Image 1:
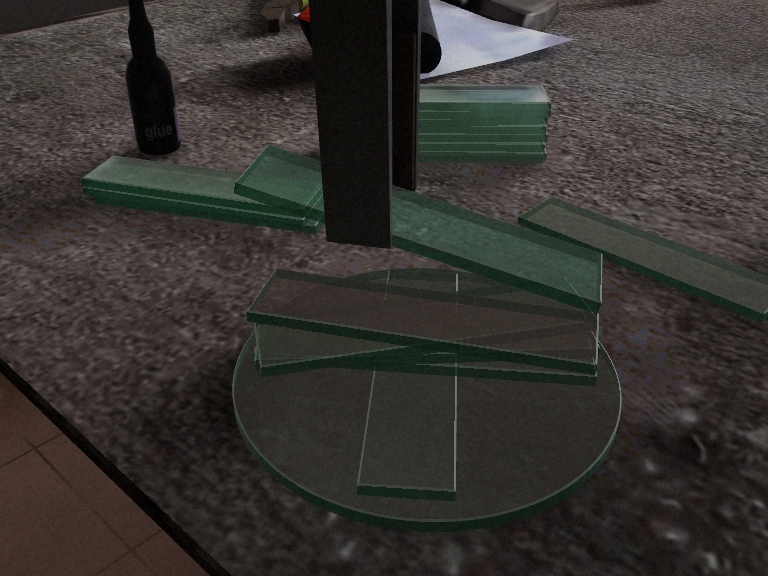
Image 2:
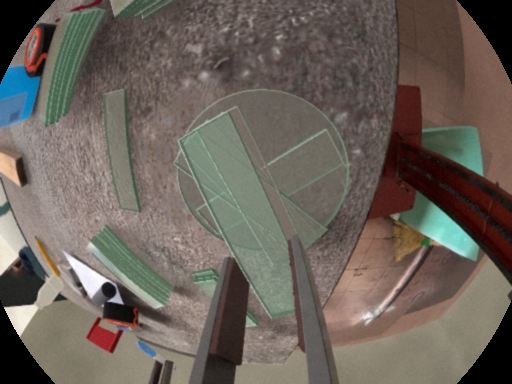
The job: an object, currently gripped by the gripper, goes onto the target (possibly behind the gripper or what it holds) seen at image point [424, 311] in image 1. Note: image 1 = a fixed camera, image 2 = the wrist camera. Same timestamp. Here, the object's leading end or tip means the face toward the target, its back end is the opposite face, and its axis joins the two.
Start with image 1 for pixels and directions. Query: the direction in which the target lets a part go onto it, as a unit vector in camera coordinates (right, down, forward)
[0.00, 0.83, 0.55]
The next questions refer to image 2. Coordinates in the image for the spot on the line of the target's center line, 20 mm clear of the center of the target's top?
[256, 217]
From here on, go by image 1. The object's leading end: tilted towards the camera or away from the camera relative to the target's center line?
away
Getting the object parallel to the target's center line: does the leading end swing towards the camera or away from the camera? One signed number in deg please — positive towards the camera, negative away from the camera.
3
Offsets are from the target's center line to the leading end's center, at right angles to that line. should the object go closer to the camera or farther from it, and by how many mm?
closer to the camera, 1.6 mm
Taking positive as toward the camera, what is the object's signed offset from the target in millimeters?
-1.6 mm
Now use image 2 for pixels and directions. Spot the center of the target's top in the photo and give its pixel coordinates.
[258, 200]
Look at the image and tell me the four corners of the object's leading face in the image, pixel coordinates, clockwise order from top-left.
[181, 140], [229, 112], [314, 303], [271, 313]
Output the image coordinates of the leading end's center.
[254, 233]
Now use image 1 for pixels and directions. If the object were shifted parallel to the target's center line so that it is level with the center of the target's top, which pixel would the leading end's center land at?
[418, 309]
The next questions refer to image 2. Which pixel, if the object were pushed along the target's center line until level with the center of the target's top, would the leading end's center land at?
[257, 203]
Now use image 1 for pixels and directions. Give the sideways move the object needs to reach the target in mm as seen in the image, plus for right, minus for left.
+1.8 mm
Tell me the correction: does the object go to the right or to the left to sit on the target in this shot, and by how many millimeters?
To the right, 1.8 millimeters
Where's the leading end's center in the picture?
[421, 229]
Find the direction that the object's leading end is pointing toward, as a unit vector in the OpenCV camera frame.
[-0.22, 0.77, 0.60]
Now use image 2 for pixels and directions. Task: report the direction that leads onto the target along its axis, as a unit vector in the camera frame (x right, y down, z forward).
[0.07, -0.43, 0.90]
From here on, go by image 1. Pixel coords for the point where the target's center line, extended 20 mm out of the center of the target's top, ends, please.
[425, 263]
